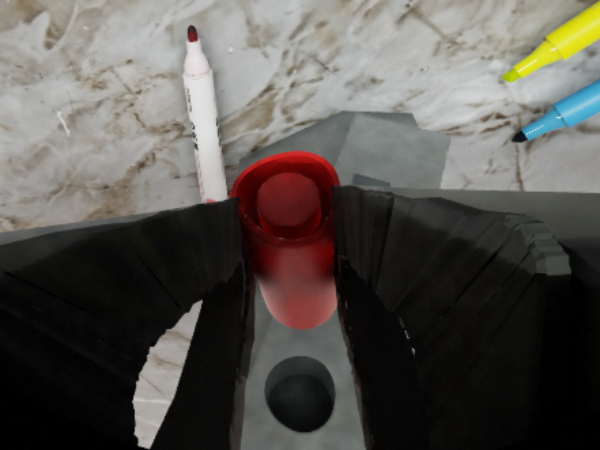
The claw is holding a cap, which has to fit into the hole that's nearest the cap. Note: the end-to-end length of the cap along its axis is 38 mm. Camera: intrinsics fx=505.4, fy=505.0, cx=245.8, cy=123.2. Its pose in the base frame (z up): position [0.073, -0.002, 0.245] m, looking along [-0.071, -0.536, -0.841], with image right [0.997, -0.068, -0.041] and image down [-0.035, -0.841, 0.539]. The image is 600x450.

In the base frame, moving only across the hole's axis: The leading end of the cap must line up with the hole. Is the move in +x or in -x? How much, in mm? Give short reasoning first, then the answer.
Move right ≈ -0.2 mm, along [1.00, -0.01, 0.05]
Move away from the camera ≈ 0.4 mm, along [0.05, 0.22, -0.98]
x: -0.2 × 1.0 + 0.4 × 0.05 = -0.2 mm
So: 0.2 mm -x

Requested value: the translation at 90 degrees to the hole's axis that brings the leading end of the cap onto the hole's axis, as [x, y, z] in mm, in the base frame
[-0.1, 0.1, -0.4]

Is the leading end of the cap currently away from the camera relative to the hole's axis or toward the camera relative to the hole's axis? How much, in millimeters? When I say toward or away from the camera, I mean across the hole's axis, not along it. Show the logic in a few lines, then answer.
Leading end at (301, 291), hole at (300, 391)
Gap along the axis ≈ 64.3 mm
Pushed straight in, it lands at (300, 393)
Its miss has a component of 1.4 px toward the camera
Scale that way ≈ 3.64 px/mm
Offset = 1.4 / 3.64 = 0.4 mm
So: 0.4 mm toward

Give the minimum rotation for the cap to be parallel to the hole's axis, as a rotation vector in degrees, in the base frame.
[-5, 1, -4]

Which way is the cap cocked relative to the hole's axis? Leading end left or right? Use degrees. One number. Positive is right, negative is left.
3

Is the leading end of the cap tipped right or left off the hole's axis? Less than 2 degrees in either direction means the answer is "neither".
Right

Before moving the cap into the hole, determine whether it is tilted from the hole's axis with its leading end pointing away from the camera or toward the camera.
Away

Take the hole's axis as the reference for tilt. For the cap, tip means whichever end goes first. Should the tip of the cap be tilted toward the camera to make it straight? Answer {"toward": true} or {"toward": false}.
{"toward": true}
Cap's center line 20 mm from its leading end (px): (294, 247)
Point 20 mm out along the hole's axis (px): (300, 367)
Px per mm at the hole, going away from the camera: 3.6
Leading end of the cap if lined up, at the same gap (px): (300, 289)
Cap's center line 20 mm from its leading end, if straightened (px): (301, 238)
